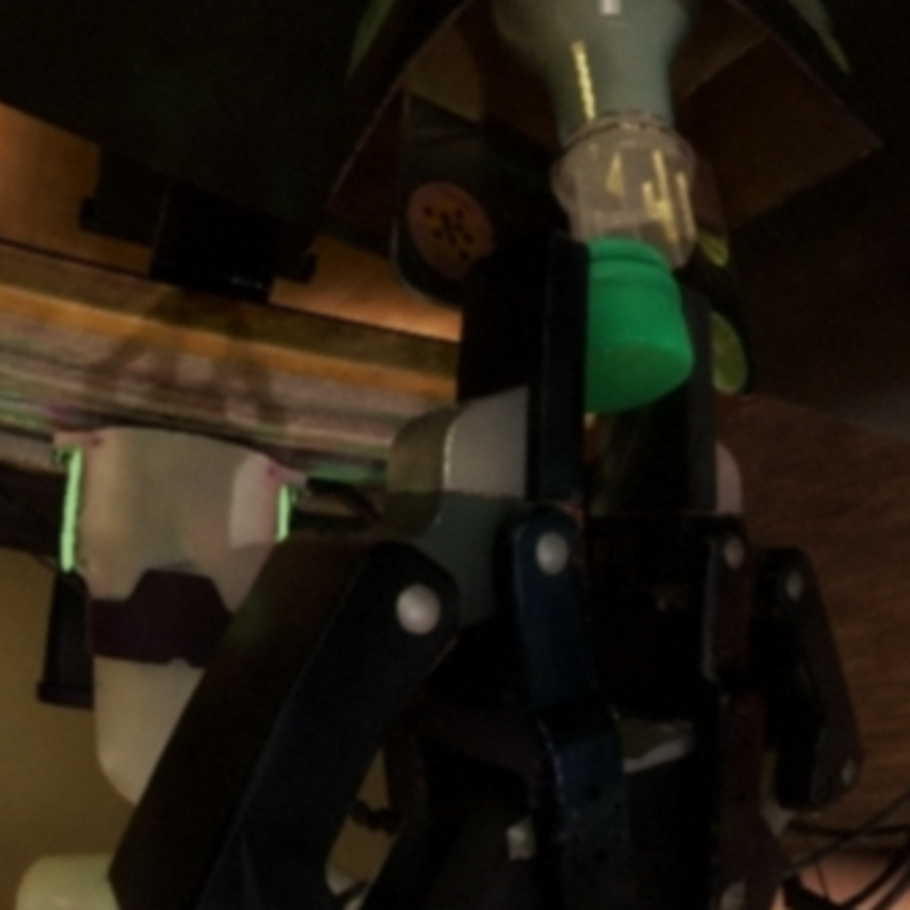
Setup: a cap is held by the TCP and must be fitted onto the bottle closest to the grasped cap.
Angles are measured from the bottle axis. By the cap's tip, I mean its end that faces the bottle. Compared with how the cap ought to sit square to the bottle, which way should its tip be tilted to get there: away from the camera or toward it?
Toward it

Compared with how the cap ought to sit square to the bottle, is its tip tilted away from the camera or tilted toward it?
Away from the camera

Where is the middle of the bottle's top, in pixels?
x=635, y=251

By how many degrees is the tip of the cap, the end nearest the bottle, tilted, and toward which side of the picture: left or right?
4° to the left

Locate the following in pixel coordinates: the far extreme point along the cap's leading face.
x=601, y=321

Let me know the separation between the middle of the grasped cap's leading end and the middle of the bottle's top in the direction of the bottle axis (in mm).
5.3

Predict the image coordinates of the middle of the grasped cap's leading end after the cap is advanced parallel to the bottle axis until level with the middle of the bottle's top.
x=591, y=257

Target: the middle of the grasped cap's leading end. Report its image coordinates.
x=594, y=284
